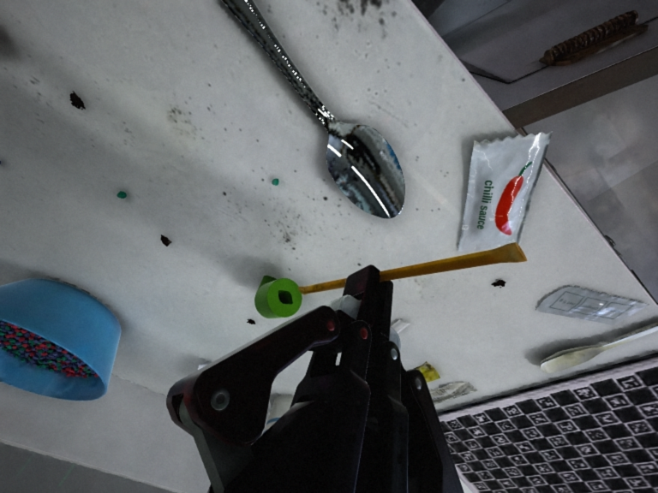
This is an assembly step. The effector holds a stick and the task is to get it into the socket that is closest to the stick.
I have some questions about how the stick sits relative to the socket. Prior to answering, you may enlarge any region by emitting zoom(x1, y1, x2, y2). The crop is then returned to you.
zoom(240, 240, 340, 340)
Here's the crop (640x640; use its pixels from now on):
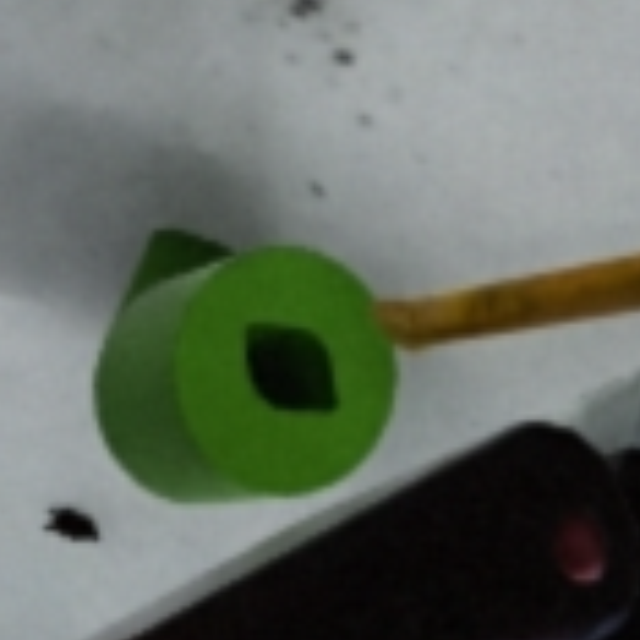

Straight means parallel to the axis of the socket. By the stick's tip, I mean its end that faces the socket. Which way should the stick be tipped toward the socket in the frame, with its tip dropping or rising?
dropping

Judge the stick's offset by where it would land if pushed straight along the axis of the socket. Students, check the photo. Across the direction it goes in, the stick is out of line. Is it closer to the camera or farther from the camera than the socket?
Farther

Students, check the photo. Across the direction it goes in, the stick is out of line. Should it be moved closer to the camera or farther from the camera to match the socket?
Closer
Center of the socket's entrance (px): (290, 368)
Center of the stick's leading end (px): (394, 327)
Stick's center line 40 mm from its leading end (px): (568, 295)
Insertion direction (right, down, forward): [-0.57, 0.25, 0.78]
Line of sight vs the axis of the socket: 27°
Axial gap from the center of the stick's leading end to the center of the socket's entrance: 14.1 mm
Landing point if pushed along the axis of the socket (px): (343, 339)
